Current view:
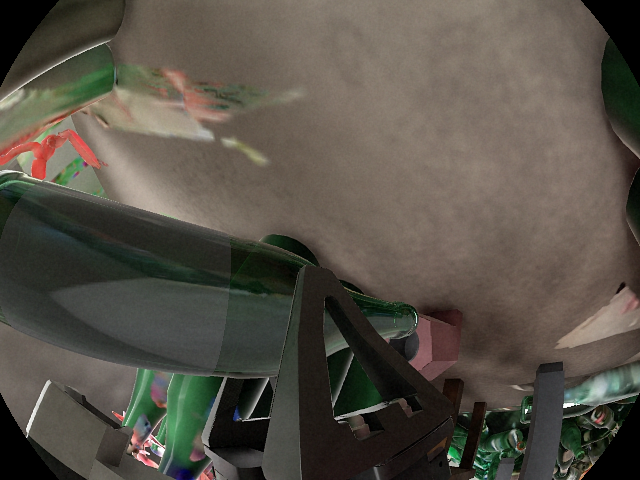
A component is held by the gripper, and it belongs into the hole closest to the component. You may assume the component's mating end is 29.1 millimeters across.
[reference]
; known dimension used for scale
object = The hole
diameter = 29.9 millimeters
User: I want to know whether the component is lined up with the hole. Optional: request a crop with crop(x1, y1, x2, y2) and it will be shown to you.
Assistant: crop(300, 230, 450, 380)
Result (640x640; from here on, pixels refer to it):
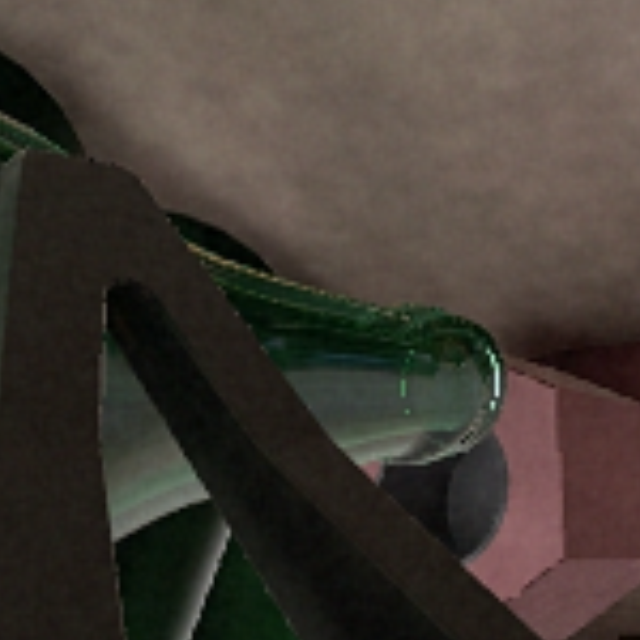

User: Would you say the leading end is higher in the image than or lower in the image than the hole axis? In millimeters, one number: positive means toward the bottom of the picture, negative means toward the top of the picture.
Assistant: -21

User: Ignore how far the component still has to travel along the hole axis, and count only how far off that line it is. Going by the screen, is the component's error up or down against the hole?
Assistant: The error is up on the screen.

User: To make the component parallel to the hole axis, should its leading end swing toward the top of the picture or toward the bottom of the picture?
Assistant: down

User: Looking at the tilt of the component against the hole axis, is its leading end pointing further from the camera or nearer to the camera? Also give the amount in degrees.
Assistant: further, 4 degrees

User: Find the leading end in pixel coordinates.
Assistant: (452, 384)

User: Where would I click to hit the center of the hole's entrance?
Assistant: (438, 491)

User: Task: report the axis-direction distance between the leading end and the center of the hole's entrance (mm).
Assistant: 4 mm

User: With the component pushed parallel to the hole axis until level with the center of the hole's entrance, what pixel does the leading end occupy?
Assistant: (463, 387)

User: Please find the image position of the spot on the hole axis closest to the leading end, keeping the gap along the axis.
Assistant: (426, 490)
